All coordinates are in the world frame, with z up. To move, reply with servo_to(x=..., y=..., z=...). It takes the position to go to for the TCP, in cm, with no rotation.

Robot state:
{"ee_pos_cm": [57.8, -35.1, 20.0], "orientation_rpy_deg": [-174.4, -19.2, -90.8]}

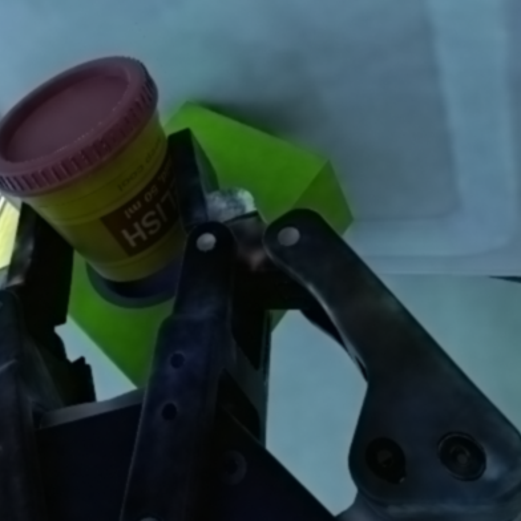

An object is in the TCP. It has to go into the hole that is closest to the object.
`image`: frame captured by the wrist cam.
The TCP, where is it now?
[57.8, -35.1, 20.0]
